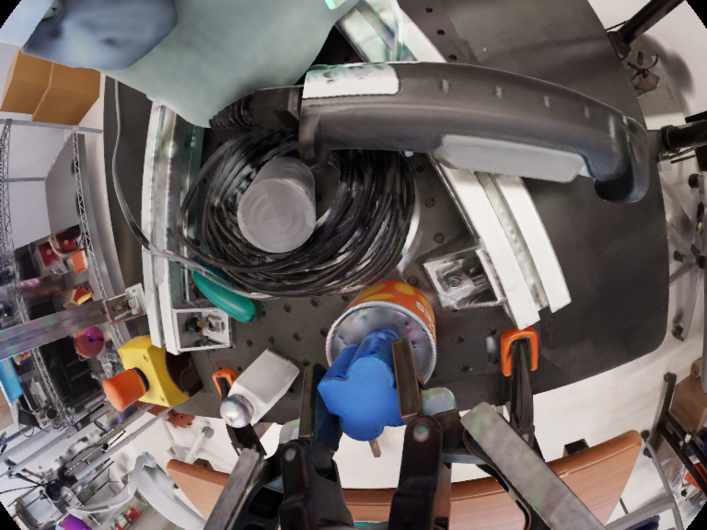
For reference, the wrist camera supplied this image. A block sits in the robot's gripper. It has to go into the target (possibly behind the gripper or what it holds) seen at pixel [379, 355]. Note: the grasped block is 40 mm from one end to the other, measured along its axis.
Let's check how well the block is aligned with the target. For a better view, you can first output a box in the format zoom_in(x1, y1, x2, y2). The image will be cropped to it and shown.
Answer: zoom_in(280, 280, 490, 490)
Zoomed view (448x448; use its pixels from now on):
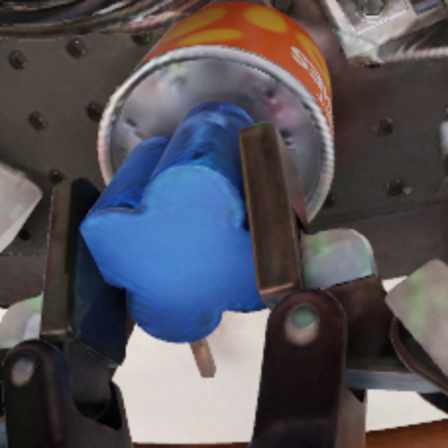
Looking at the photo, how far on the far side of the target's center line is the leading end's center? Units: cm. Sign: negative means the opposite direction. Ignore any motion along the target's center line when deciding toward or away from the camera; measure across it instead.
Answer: 0.06
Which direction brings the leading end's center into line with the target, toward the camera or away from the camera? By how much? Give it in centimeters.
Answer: 0.06 cm toward
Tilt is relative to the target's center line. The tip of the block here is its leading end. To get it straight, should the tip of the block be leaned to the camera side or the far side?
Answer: Lean it 5° to the camera side.
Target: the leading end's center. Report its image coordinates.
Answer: [210, 180]
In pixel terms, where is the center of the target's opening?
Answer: [212, 160]
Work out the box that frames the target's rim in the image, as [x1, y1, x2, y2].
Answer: [109, 59, 320, 247]
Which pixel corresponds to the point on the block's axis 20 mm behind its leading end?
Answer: [198, 216]
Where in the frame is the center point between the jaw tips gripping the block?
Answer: [175, 174]
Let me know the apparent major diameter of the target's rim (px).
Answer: 213
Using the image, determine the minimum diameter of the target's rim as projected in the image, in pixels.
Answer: 185
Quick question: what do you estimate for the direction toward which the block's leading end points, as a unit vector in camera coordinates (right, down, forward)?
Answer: [0.21, -0.09, 0.97]
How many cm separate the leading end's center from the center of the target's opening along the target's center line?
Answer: 0.95 cm
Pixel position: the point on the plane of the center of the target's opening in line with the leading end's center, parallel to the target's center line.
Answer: [215, 163]
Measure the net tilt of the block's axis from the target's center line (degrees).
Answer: 5
